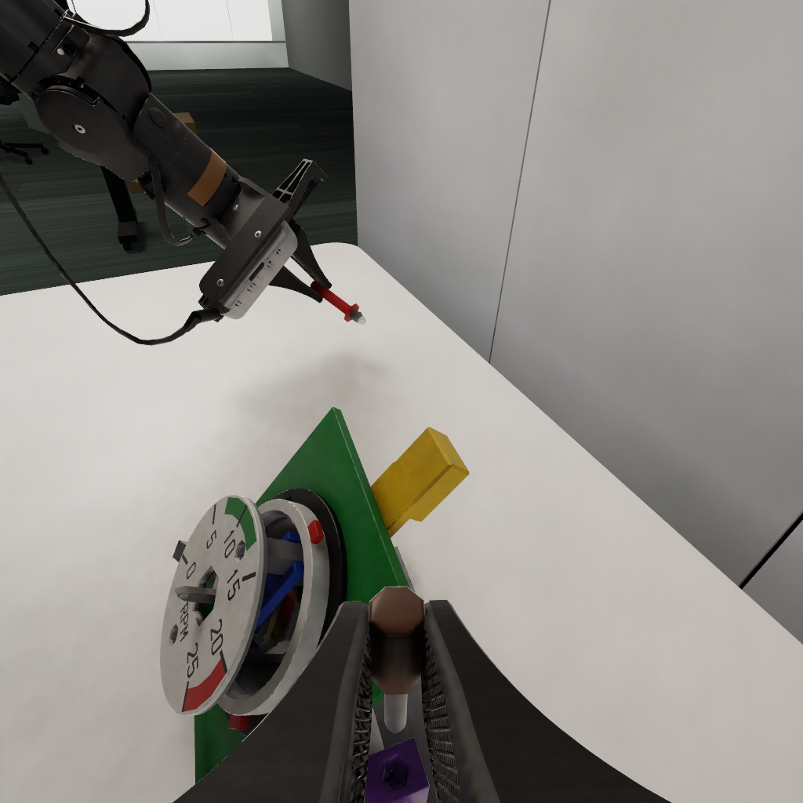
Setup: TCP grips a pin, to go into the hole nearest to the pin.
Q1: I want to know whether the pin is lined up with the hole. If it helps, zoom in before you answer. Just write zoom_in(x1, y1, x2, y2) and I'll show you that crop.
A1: zoom_in(330, 650, 480, 800)
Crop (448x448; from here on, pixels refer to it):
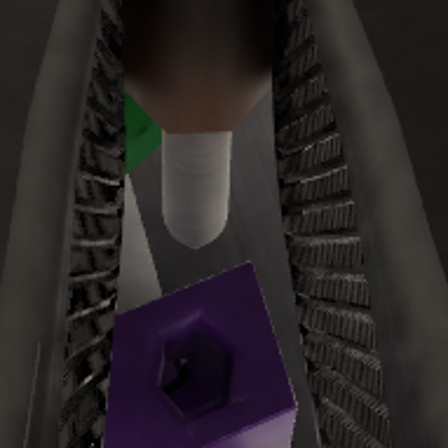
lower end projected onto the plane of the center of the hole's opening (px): (193, 333)
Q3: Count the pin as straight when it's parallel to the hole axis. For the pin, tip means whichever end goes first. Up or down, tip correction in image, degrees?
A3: Up 4°
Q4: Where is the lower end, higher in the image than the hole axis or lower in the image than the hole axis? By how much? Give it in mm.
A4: higher, 2.8 mm
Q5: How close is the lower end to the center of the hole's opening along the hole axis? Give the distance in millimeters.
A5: Hard to tell when looking along the axis: probably 26 to 47 mm. A look from the side would settle it.
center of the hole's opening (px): (190, 366)
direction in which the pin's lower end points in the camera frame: [-0.01, 0.82, 0.58]
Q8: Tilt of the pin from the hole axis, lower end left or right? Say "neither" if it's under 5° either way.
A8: neither
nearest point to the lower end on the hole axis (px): (192, 272)
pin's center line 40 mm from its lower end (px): (197, 21)
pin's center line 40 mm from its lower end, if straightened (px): (198, 54)
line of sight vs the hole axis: 14°
